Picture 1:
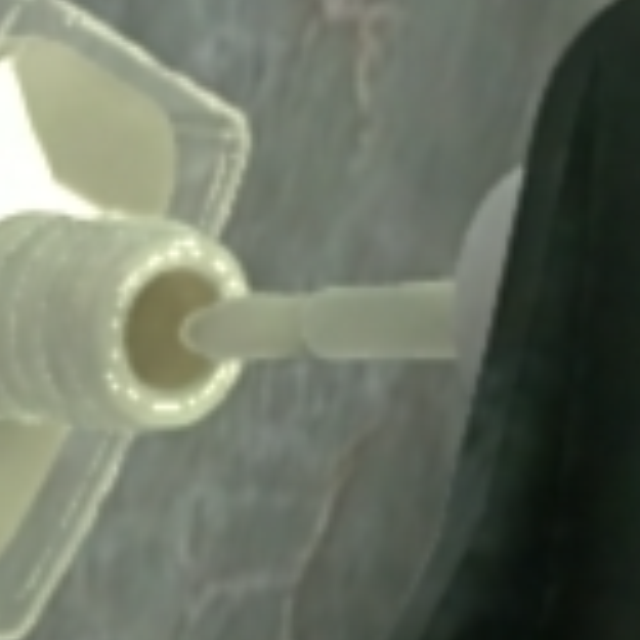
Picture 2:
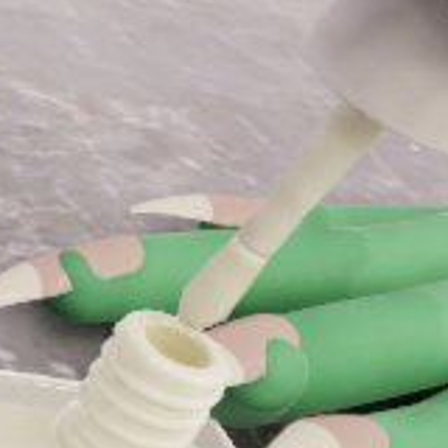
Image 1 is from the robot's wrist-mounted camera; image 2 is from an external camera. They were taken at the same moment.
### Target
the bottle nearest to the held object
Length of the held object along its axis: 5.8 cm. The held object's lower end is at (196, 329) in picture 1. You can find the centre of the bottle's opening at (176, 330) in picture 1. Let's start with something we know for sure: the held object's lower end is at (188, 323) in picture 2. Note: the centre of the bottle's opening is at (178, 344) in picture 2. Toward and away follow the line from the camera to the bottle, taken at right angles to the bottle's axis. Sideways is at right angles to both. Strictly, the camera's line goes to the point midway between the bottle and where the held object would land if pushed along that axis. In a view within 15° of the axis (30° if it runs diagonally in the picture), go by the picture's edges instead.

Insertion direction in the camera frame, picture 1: [-0.72, 0.06, 0.69]
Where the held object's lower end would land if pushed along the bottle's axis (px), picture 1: (170, 326)
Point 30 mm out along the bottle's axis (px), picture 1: (555, 365)
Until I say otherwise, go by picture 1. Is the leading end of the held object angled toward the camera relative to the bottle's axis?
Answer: Yes
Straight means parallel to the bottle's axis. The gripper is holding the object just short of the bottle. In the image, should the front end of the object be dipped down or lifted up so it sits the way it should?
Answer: up
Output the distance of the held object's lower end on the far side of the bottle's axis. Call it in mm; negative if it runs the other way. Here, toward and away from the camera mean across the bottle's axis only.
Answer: -0.5
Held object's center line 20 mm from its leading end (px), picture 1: (458, 318)
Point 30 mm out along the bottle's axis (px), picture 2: (358, 82)
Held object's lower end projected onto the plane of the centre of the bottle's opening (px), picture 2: (176, 340)
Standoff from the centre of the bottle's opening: 2.3 mm
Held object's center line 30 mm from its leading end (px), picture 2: (400, 68)
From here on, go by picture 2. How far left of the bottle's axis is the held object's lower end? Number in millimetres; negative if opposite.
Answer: 0.3
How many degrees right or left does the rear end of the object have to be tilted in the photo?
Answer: 5° left.
